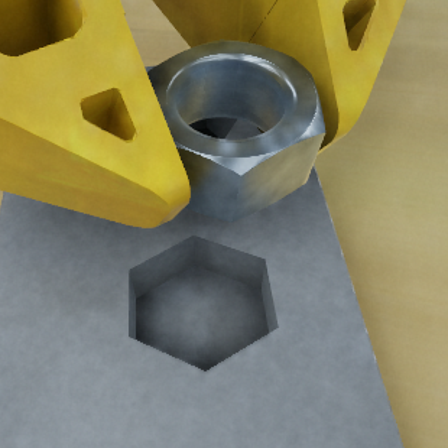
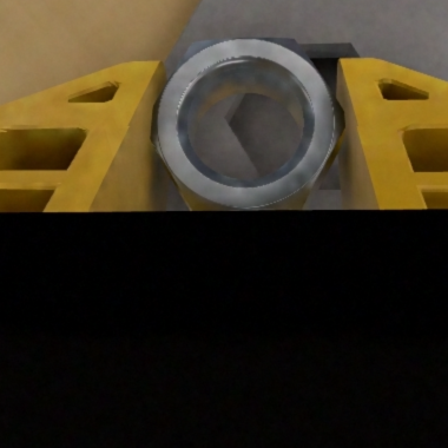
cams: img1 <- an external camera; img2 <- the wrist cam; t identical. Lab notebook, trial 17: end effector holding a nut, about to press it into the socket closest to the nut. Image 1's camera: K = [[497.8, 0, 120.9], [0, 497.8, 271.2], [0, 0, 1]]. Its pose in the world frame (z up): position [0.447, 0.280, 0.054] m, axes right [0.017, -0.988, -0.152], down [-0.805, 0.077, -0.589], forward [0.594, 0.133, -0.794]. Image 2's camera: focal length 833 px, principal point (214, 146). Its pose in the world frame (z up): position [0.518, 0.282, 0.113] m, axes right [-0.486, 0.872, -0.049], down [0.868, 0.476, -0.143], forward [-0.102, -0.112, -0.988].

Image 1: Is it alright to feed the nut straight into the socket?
Not yet. Tilt the nut's upper end 5.3° left and 6.2° farther from the camera, pivoting on its bottom. Shift the nut 0.39 cm left and 1.19 cm closer to the camera. Then guide it straight in.

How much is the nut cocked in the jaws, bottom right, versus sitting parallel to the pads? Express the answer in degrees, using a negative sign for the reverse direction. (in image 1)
+1.4
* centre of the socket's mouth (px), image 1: (198, 296)
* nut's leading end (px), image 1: (221, 157)
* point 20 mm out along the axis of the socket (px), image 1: (194, 216)
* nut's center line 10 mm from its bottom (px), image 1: (229, 104)
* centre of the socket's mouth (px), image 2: (310, 116)
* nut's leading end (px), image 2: (247, 147)
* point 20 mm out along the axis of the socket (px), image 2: (320, 89)
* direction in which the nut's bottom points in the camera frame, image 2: [0.07, 0.28, 0.96]
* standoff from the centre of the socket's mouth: 1.98 cm
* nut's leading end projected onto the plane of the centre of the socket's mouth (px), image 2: (248, 165)
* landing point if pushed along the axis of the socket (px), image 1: (220, 241)
